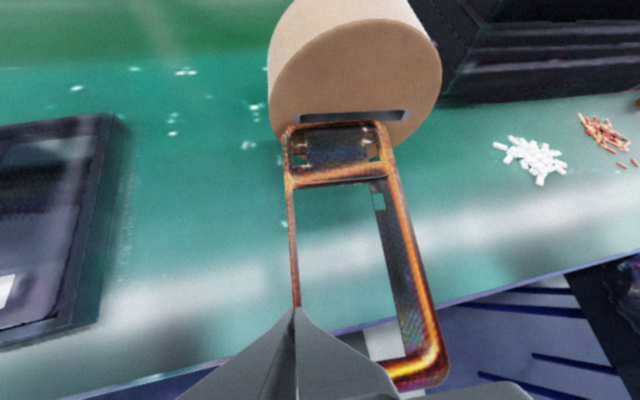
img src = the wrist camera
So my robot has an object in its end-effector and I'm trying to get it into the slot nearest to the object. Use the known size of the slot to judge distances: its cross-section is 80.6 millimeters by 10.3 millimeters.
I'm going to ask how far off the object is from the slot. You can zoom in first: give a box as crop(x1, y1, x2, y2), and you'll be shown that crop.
crop(170, 10, 560, 400)
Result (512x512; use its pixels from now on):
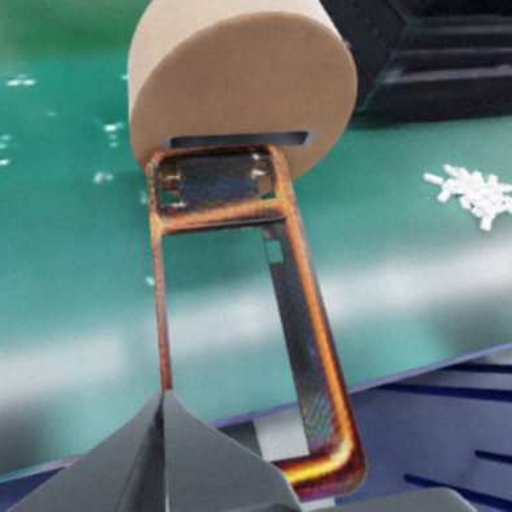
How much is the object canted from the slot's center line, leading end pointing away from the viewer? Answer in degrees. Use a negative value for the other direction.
-5
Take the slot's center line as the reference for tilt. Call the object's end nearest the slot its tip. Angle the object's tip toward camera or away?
away
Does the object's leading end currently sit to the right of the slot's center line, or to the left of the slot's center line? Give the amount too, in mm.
15.9 mm left
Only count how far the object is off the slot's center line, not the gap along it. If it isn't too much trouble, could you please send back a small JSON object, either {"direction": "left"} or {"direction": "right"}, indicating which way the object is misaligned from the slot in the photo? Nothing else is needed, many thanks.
{"direction": "left"}
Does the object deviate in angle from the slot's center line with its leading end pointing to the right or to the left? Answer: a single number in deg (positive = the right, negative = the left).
2
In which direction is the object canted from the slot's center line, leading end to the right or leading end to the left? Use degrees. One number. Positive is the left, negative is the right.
-2
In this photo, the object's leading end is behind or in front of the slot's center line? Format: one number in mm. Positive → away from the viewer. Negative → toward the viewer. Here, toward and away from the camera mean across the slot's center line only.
0.5
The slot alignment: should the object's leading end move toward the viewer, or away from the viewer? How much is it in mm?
0.5 mm toward
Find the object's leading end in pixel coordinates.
[213, 150]
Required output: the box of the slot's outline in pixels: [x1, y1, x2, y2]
[170, 130, 310, 151]
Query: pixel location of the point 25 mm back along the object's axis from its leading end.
[220, 187]
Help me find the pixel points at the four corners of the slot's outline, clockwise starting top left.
[170, 137], [310, 130], [302, 144], [170, 151]
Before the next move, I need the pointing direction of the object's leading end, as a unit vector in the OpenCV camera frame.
[-0.12, -0.93, 0.34]
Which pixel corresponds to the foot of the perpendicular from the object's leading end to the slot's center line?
[240, 141]
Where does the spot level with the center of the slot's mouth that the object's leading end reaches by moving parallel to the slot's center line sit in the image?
[213, 149]
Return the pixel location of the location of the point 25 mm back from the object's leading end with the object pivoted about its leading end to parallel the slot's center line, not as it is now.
[220, 184]
